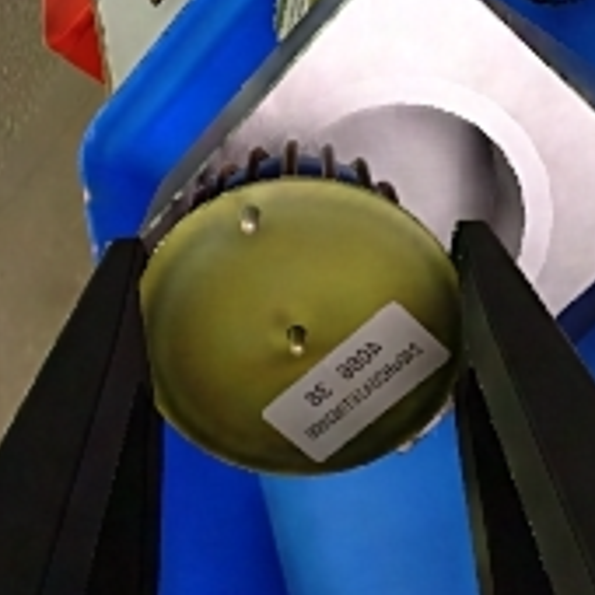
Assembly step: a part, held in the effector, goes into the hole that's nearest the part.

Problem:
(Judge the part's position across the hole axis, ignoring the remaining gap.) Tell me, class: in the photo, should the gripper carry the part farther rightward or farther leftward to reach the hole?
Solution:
It should carry it farther rightward.
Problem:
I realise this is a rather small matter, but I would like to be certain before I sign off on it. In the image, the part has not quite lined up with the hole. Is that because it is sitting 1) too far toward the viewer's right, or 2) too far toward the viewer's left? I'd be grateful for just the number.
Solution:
2
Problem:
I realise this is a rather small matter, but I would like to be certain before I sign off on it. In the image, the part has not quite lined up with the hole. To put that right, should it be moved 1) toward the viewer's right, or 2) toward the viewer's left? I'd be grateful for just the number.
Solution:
1
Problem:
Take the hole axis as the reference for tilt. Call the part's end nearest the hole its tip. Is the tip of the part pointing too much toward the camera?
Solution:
Yes
